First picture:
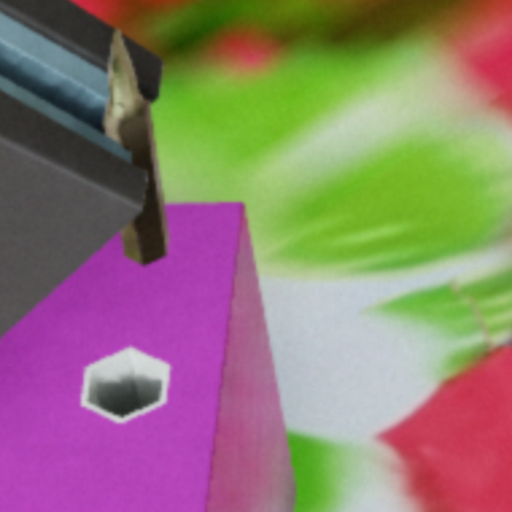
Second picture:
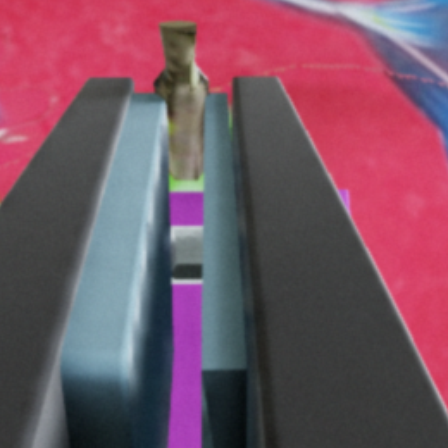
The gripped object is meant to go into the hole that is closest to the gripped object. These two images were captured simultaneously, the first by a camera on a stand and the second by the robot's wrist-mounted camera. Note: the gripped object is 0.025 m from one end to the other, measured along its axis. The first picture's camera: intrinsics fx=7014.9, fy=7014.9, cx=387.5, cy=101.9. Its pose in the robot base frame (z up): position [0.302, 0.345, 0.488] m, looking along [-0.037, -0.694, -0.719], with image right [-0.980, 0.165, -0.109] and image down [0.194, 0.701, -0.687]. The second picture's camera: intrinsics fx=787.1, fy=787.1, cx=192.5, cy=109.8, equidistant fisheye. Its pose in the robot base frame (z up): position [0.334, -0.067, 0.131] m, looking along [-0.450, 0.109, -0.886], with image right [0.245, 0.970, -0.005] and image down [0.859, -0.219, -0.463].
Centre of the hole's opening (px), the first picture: (125, 385)
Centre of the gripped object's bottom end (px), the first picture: (147, 248)
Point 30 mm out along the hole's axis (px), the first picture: (76, 147)
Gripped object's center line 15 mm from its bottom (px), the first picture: (128, 124)
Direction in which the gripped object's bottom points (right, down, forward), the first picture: [0.08, 0.70, 0.71]
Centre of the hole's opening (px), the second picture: (189, 254)
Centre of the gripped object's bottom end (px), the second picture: (186, 165)
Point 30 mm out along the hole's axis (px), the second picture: (186, 151)
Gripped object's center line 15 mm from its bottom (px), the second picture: (181, 91)
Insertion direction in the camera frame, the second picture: [0.01, 0.46, 0.89]
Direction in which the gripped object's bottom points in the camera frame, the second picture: [0.02, 0.49, 0.87]
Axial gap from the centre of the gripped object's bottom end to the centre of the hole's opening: 17.3 mm
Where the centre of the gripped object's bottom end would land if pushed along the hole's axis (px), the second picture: (188, 221)
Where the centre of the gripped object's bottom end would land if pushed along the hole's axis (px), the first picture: (174, 383)
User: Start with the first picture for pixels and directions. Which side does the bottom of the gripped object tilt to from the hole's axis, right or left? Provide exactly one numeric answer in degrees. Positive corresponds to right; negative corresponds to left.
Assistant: -1.9
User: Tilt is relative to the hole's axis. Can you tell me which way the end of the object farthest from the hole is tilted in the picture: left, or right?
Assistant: Right
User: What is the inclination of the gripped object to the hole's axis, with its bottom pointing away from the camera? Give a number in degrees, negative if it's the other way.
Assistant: -0.3
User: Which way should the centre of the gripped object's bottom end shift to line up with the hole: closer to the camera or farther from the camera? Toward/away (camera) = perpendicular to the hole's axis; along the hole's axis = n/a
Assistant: Farther
